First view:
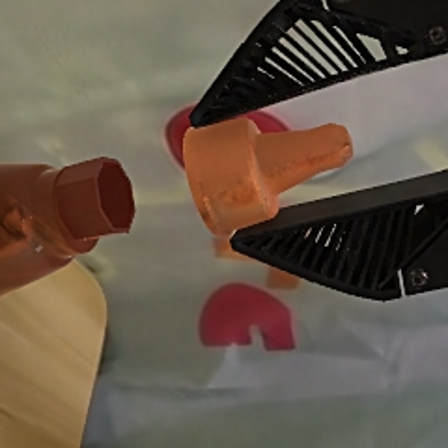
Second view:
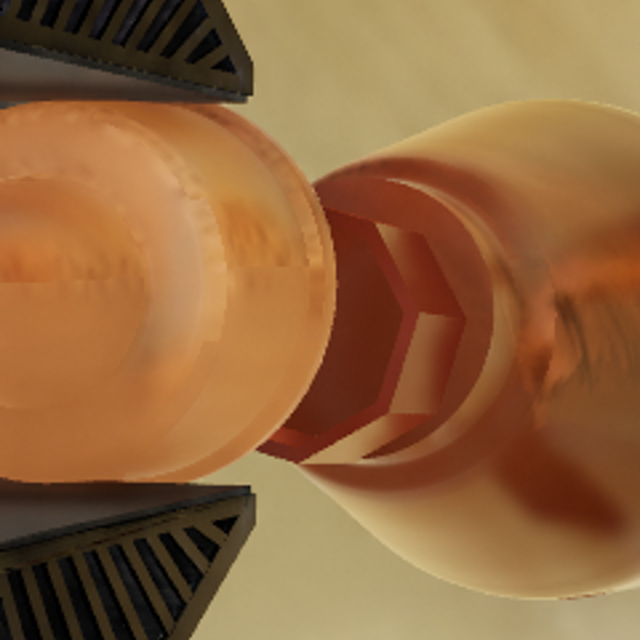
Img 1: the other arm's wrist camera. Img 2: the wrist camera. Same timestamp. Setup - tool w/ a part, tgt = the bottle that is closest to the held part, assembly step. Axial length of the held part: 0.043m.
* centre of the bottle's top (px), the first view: [116, 195]
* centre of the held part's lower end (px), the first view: [206, 182]
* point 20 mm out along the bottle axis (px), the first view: [175, 182]
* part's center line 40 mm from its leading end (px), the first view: [342, 144]
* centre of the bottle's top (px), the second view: [288, 328]
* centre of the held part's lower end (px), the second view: [149, 288]
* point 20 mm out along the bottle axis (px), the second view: [197, 317]
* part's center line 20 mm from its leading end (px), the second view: [21, 289]
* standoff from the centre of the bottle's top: 28.9 mm
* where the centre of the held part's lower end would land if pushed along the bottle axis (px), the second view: [287, 307]
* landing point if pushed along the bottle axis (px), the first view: [118, 201]
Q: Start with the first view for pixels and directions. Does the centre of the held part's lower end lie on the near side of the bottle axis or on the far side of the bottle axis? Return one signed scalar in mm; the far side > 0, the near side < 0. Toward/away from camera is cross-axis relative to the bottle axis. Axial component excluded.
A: 0.4
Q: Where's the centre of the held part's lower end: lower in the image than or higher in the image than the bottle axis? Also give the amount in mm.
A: lower, 1.9 mm
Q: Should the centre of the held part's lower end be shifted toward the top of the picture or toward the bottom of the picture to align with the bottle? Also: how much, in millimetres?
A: up, 1.9 mm
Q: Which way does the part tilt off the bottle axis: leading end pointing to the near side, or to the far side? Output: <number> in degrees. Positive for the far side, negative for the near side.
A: -1
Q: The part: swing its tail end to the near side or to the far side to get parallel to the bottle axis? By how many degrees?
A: near side, 1°
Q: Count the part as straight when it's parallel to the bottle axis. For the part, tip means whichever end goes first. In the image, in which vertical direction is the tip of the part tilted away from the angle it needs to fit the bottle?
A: Down
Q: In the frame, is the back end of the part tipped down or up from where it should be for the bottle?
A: up
